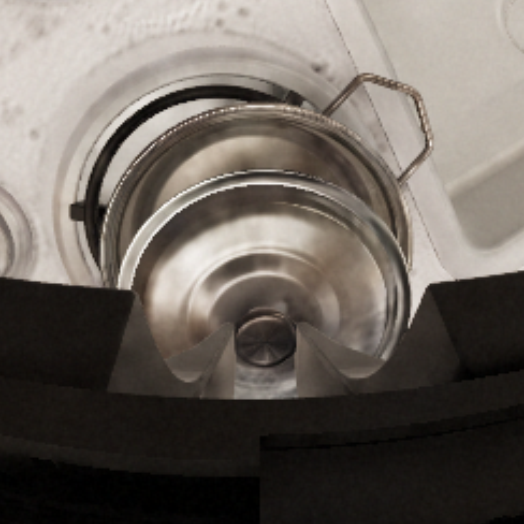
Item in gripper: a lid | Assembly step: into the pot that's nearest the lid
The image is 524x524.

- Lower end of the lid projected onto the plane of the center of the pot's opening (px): [262, 304]
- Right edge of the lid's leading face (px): [409, 277]

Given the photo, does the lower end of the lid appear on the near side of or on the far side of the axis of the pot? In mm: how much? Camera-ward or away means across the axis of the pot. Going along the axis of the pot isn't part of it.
Far side, 15 mm
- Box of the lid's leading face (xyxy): [117, 168, 411, 429]
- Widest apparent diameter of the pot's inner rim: 303 px
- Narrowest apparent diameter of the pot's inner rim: 278 px
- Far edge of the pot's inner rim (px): [289, 387]
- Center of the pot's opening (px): [259, 261]
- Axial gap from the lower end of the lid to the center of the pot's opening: 6 mm
